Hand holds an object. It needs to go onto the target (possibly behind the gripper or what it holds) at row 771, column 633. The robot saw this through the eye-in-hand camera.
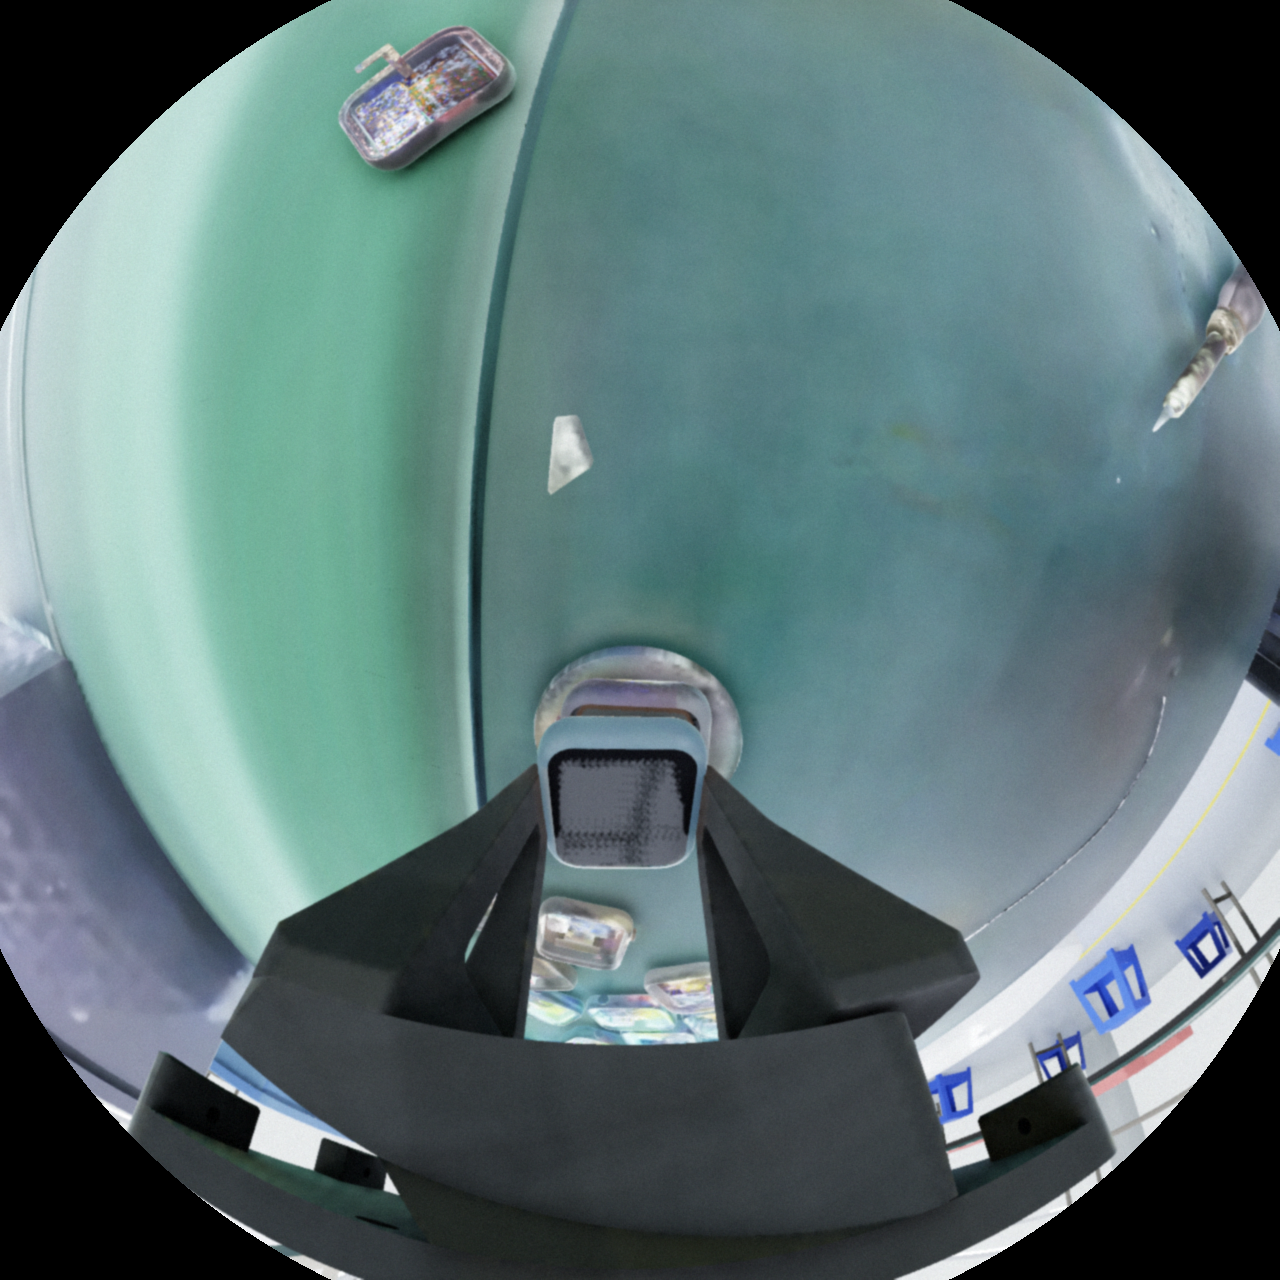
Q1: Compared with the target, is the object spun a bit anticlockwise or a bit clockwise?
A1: clockwise
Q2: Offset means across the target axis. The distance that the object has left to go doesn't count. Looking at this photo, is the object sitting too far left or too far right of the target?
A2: It's sitting too far left.
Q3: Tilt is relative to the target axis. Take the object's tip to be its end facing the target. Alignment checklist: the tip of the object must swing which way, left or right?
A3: right
